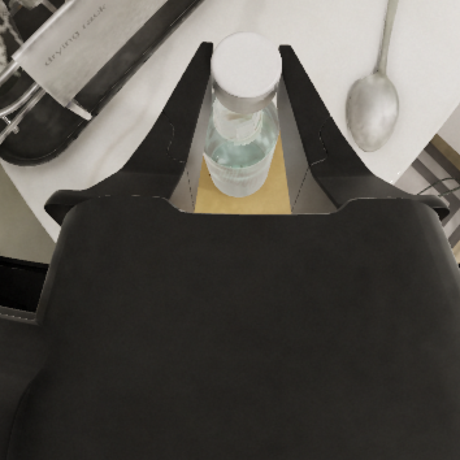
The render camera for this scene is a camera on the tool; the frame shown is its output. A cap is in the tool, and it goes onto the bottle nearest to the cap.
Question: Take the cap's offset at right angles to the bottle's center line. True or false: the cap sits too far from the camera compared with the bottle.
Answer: True

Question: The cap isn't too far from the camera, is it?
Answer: Yes, it is.

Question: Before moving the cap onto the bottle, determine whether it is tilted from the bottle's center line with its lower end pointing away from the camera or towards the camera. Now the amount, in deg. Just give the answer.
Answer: Away, 3.6°

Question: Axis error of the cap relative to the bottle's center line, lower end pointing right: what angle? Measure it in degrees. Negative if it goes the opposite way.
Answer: -0.7

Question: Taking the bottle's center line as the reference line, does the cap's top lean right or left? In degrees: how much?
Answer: Right, 0.7°
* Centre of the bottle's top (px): (236, 105)
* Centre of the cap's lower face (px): (245, 82)
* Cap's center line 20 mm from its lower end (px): (246, 63)
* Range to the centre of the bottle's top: 16.9 cm
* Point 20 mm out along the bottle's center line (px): (236, 86)
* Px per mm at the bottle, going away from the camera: 2.5
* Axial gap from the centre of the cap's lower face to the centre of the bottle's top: 10.4 mm
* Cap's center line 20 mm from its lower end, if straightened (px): (245, 60)
